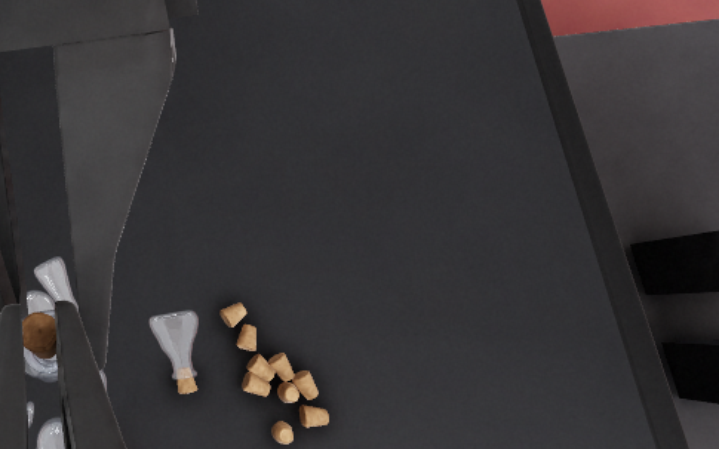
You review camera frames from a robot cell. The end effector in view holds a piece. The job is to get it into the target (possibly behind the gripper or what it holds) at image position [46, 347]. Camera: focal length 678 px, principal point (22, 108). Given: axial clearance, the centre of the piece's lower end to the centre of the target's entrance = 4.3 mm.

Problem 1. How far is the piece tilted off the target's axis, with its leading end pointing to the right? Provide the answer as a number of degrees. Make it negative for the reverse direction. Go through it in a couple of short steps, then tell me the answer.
Leading end at (46, 346)
10 mm back along its center line: (37, 331)
If it were straight, that would be at (39, 348)
The difference has a component of 2.0 px to the left
At about 5.26 px/mm, that's 2.0 / 5.26 = 0.4 mm
Its tail end leans asin(0.4 / 10) = 2° that way, so its leading end points to the right
=> 2
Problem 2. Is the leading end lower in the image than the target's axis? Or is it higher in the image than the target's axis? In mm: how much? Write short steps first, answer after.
Leading end at (46, 346), target at (46, 347)
Gap along the axis ≈ 4.3 mm
Pushed straight in, it lands at (49, 346)
Its miss has a component of 1.3 px toward the top of the picture
Scale that way ≈ 5.11 px/mm
Offset = 1.3 / 5.11 = 0.3 mm
=> Higher, 0.3 mm
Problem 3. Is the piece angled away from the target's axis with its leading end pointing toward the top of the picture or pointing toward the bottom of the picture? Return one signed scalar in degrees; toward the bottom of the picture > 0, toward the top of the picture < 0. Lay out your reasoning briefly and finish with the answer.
Leading end at (46, 346)
10 mm back along its center line: (37, 331)
If it were straight, that would be at (39, 348)
The difference has a component of 17.3 px toward the top of the picture
At about 5.61 px/mm, that's 17.3 / 5.61 = 3.1 mm
Its tail end leans asin(3.1 / 10) = 18° that way, so its leading end points toward the bottom of the picture
=> 18
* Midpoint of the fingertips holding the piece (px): (38, 312)
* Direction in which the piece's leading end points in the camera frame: [0.20, 0.57, 0.80]
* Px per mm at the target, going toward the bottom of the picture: 5.1
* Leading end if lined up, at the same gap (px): (43, 348)
